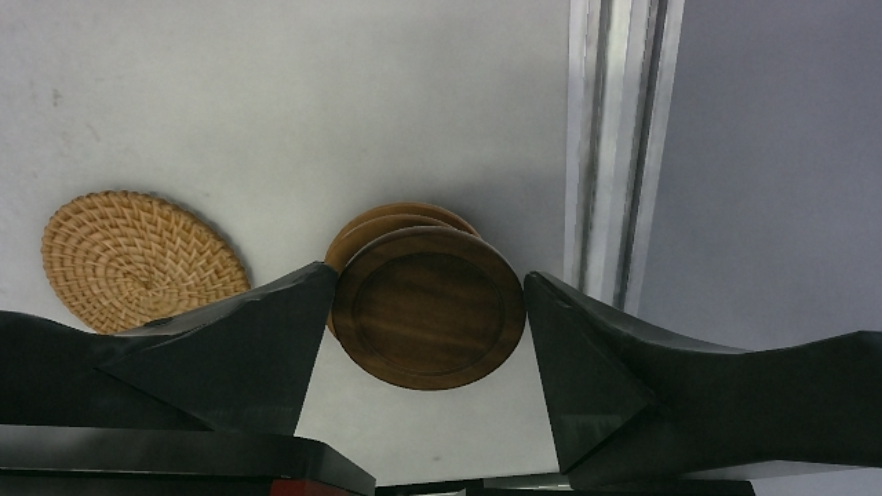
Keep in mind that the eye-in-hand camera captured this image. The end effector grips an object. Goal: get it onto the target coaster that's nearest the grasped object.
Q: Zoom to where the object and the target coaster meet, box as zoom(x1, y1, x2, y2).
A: zoom(270, 106, 660, 496)
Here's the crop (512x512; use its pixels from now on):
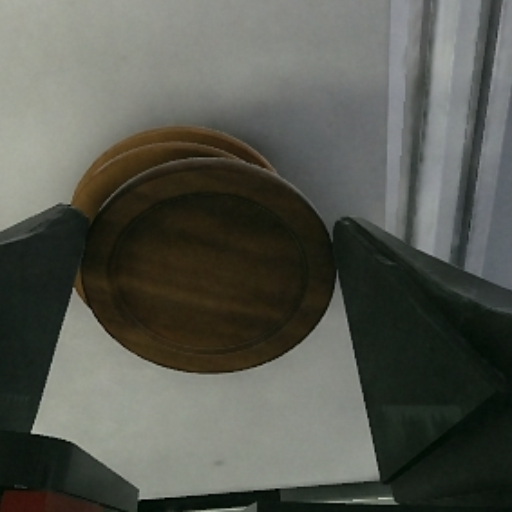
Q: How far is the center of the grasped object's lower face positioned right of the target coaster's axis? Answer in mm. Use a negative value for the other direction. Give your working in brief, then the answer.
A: Leading end at (209, 270), target coaster at (180, 259)
Gap along the axis ≈ 7.8 mm
Pushed straight on, it lands at (209, 258)
Its miss has a component of 28.5 px right
Scale that way ≈ 2.59 px/mm
Offset = 28.5 / 2.59 = 11.0 mm
Final answer: 11.0
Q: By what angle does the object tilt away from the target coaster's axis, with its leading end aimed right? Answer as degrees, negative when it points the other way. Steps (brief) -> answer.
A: Leading end at (209, 270)
10 mm back along its center line: (208, 287)
If it were straight, that would be at (208, 286)
The difference has a component of 0.0 px right
At about 2.85 px/mm, that's 0.0 / 2.85 = 0.0 mm
Its back end leans asin(0.0 / 10) = 0° that way
Final answer: 0
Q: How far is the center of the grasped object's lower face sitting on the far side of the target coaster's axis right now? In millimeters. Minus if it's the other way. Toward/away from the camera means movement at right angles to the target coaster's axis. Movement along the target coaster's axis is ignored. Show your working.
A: Leading end at (209, 270), target coaster at (180, 259)
Gap along the axis ≈ 7.8 mm
Pushed straight on, it lands at (209, 258)
Its miss has a component of 3.9 px toward the camera
Scale that way ≈ 2.19 px/mm
Offset = 3.9 / 2.19 = 1.8 mm
Final answer: -1.8
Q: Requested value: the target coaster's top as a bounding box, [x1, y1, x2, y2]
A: [61, 147, 297, 349]
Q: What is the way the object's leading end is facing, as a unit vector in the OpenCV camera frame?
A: [0.00, -0.43, 0.90]
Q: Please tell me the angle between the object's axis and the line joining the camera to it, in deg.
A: 36°
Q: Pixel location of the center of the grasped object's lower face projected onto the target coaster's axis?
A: (179, 271)
